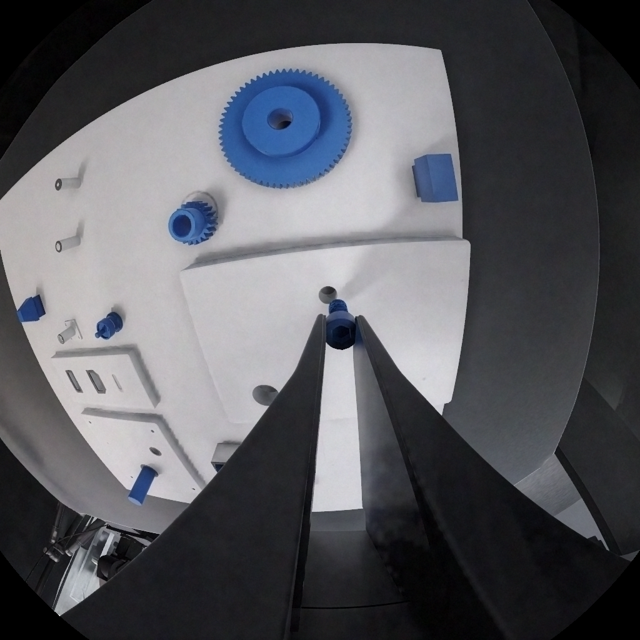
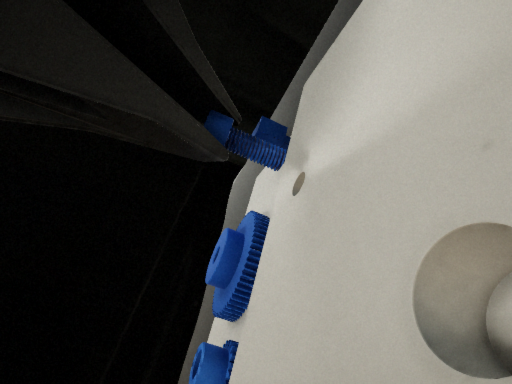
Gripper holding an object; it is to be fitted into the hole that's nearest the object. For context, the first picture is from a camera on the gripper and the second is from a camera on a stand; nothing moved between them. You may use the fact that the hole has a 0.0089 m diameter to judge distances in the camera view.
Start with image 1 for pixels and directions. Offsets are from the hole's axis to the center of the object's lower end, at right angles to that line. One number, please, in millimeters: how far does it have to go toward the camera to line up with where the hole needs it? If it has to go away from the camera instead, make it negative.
+3.1 mm
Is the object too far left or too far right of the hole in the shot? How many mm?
Right, 3.9 mm
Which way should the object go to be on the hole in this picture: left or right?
left
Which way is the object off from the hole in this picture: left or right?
right
